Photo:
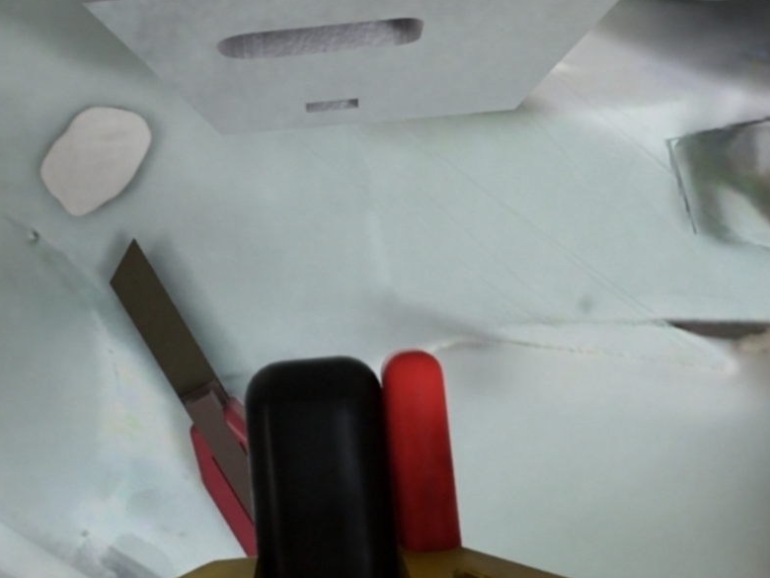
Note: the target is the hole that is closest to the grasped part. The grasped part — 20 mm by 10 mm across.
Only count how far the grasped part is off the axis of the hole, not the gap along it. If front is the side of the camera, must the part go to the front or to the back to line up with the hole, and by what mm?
To the front, 3.1 mm.
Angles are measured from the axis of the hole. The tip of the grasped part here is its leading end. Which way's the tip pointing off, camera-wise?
Away from the camera.
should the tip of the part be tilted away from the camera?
no
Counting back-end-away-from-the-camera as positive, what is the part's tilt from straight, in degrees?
-2 degrees
